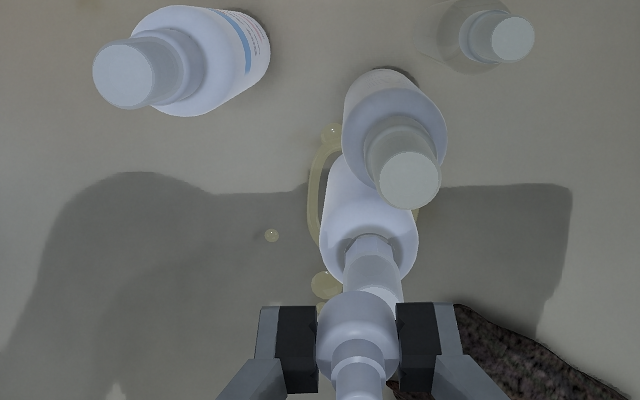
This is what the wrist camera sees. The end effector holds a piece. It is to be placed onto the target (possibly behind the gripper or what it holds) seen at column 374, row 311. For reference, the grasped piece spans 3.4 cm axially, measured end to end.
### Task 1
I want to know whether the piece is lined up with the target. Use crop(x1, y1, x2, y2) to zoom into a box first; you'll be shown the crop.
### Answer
crop(230, 200, 430, 400)
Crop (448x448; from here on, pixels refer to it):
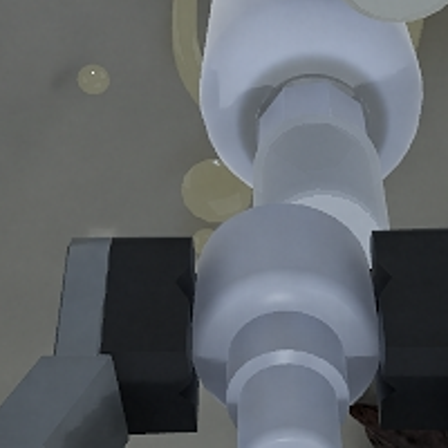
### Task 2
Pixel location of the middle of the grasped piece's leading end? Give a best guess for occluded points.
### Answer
(283, 278)
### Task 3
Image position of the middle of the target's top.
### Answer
(322, 249)
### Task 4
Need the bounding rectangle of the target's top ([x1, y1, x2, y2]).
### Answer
[258, 192, 386, 305]
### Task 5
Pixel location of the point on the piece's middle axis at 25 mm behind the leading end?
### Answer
(288, 413)
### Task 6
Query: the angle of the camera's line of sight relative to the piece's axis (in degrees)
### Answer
34°
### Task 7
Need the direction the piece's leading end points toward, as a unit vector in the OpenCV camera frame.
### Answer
[0.04, -0.36, 0.93]
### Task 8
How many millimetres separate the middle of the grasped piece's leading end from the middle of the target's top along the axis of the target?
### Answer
1.9 mm
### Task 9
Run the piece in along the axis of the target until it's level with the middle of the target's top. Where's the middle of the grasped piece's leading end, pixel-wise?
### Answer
(282, 270)
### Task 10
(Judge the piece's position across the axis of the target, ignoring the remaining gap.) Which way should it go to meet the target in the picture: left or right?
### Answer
Right
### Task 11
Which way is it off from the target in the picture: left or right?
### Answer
Left
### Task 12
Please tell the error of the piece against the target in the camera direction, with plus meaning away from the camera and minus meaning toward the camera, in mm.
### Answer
+2.9 mm
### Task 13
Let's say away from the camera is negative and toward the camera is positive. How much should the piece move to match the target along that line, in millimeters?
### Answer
+2.9 mm
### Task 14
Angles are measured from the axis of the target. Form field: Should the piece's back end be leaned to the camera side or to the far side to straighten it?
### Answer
The back end should be leaned 3° to the camera side.
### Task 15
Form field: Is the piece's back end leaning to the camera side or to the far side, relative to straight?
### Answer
The back end leans 3° to the far side.
